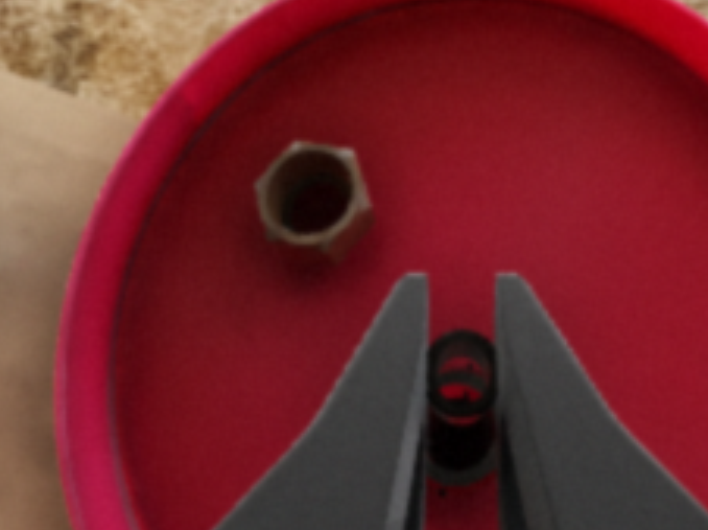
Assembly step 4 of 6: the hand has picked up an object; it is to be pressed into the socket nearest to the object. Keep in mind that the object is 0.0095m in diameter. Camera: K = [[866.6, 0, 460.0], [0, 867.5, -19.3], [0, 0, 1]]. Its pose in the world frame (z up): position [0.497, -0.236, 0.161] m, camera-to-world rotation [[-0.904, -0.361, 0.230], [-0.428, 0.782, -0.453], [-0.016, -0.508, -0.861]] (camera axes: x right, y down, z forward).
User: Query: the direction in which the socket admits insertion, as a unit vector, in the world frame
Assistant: [0.00, 0.00, -1.00]
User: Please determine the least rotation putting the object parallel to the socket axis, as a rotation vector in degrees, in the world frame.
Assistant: [0, 2, 0]
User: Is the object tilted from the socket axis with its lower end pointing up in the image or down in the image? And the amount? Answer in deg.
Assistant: up, 0.8 deg
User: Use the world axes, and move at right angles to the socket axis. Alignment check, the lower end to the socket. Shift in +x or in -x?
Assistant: -x
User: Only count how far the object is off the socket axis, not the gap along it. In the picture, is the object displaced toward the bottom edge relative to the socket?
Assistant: No
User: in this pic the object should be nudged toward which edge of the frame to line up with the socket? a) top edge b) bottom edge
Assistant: b
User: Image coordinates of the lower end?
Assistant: (461,383)
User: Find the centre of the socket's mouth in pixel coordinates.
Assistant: (456,426)
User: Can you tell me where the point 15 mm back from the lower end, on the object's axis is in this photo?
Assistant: (462,372)
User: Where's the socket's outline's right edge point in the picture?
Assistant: (495,426)
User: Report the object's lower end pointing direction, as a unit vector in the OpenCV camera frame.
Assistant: [-0.01, 0.50, 0.87]
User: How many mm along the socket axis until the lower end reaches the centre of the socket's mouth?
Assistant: Can't tell exactly from nearly end-on: probably 0 to 9 mm. A side view would settle it.
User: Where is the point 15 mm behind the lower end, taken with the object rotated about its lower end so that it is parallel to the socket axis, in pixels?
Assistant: (459,370)
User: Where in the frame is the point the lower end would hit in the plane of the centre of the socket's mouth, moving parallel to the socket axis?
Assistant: (461,386)
